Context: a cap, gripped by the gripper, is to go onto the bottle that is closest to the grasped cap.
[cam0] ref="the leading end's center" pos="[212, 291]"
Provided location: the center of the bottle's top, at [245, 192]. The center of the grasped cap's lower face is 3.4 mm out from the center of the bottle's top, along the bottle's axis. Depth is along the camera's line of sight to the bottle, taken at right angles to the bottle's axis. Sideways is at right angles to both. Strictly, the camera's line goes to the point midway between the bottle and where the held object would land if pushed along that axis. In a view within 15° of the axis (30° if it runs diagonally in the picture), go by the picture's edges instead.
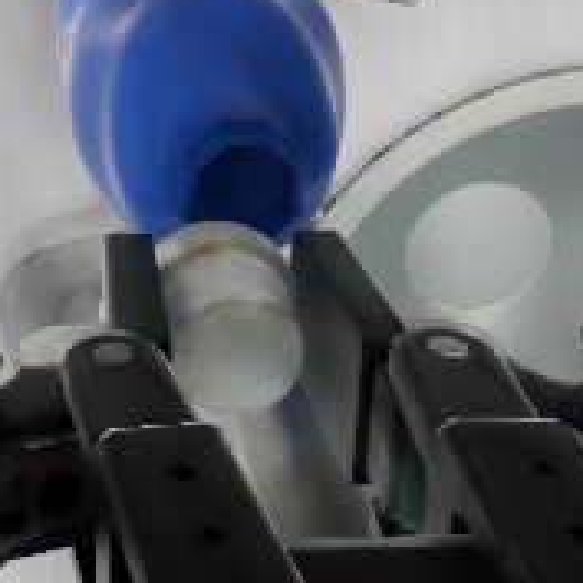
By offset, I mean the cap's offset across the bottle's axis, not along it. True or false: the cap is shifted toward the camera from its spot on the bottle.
False

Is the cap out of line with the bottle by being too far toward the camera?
No

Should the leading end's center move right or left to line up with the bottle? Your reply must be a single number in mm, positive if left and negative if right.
-10

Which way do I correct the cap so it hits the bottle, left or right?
right

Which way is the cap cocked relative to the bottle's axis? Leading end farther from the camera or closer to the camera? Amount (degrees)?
Farther, 4 degrees

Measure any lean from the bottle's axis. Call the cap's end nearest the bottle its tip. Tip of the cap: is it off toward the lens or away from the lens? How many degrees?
Away from the lens, 4°
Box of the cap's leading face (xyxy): [135, 219, 290, 359]
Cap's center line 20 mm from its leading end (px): [232, 346]
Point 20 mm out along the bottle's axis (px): [270, 247]
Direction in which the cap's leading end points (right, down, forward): [0.02, -0.34, 0.94]
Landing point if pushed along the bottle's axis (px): [209, 281]
